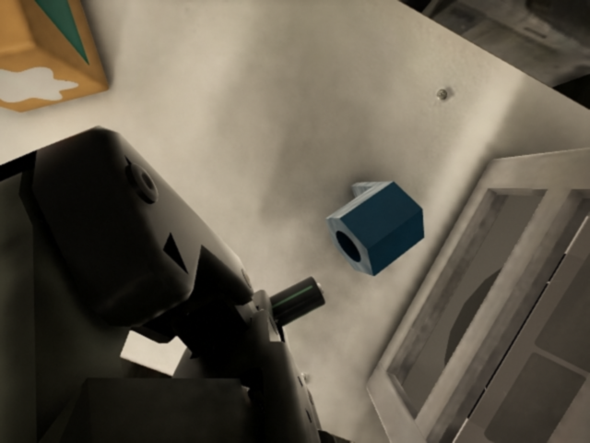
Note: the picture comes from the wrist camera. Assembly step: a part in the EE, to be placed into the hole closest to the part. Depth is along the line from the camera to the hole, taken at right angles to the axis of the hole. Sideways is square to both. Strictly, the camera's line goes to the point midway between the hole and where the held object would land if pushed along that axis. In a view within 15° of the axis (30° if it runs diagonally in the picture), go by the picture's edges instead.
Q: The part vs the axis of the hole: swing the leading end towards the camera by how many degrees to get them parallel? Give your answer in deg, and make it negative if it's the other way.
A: -8

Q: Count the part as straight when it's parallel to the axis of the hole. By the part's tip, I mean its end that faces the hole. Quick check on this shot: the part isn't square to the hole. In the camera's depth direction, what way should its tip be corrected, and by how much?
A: Away from the camera, 8°

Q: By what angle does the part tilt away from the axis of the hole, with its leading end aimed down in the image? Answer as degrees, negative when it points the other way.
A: 9

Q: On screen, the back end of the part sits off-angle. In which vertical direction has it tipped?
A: Up

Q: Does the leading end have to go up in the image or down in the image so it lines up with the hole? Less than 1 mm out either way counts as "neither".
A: Up

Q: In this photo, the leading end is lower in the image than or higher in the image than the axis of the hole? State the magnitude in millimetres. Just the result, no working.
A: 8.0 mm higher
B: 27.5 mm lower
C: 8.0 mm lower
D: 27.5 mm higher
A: C
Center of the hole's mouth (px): x=347, y=246
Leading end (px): x=321, y=287
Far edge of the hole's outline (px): x=343, y=250
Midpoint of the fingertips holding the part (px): x=253, y=320
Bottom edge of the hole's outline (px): x=359, y=261
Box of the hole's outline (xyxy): [335, 230, 360, 262]
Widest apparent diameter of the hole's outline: 38 px
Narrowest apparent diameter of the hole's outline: 12 px
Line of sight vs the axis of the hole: 71°
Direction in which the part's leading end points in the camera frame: [0.90, -0.44, 0.07]
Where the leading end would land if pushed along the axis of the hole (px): x=358, y=260
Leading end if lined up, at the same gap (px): x=311, y=273
